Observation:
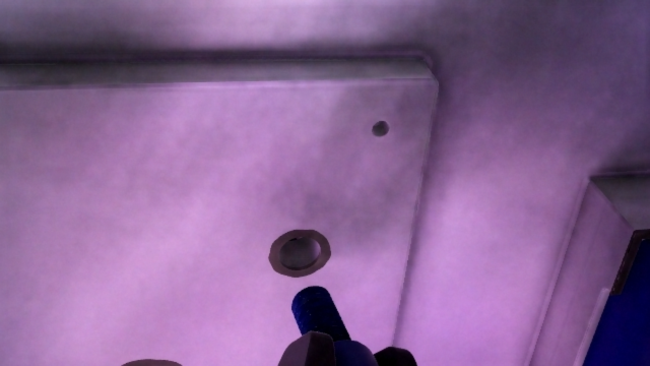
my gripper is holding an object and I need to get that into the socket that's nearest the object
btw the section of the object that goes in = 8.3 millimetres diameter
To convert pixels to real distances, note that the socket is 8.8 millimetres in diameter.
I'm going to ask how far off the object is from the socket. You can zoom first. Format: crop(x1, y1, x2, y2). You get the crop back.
crop(220, 196, 390, 366)
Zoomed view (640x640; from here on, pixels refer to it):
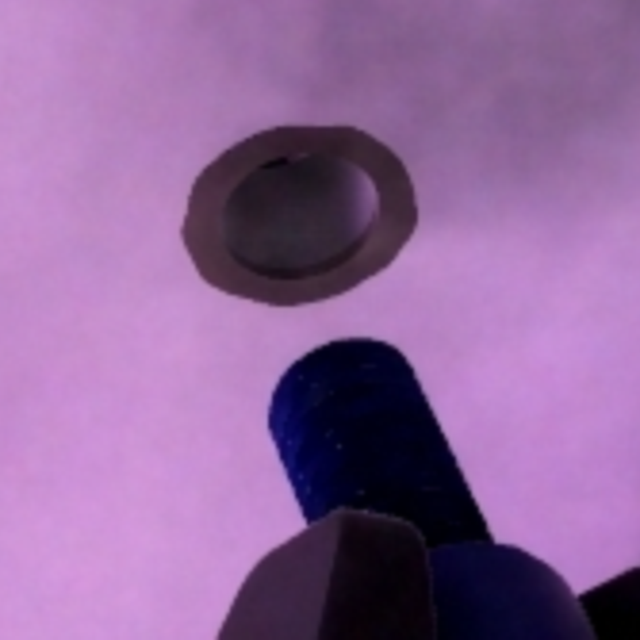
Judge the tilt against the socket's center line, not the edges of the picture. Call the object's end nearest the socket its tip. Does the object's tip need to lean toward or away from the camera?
It needs to lean toward the camera.
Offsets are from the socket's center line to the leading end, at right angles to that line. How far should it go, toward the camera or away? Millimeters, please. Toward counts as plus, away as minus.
+3.9 mm
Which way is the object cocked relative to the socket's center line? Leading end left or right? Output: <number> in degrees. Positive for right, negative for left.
-3.9
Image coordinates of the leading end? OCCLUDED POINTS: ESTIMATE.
(340, 396)
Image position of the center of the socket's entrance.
(299, 217)
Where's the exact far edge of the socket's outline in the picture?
(316, 276)
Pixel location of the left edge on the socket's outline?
(220, 239)
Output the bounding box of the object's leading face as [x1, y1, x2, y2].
[264, 330, 415, 460]
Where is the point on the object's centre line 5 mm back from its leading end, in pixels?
(362, 452)
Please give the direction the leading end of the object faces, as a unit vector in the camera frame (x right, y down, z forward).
[-0.25, -0.44, 0.86]
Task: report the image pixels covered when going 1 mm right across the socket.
18.4
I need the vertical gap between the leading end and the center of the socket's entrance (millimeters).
10.1 mm
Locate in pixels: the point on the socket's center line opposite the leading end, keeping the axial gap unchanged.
(334, 341)
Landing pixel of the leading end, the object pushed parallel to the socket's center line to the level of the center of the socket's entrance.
(305, 271)
